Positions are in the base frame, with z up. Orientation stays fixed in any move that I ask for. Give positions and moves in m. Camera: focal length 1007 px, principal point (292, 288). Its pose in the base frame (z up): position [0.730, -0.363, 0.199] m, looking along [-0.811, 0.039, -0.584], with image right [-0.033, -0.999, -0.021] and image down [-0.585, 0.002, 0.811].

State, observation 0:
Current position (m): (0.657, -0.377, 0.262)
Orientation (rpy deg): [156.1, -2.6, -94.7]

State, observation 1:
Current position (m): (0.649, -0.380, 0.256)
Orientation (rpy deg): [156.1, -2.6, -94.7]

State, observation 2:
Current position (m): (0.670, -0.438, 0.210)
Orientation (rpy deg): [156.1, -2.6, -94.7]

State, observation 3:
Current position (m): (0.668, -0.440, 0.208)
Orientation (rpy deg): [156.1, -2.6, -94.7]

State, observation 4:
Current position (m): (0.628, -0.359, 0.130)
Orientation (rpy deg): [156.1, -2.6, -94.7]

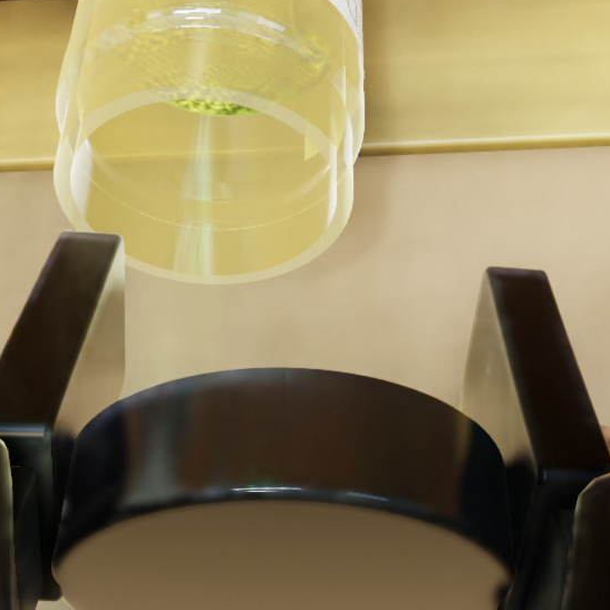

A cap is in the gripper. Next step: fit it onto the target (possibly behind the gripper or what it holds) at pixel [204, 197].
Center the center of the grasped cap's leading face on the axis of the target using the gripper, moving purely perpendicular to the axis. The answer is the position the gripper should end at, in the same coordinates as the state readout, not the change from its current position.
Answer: (0.625, -0.347, 0.130)

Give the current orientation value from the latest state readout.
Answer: [156.1, -2.6, -94.7]

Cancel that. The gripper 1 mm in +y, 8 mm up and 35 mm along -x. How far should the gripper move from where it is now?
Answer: (-0.035, 0.001, 0.008)

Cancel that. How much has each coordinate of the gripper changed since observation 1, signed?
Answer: (-0.021, 0.021, -0.126)
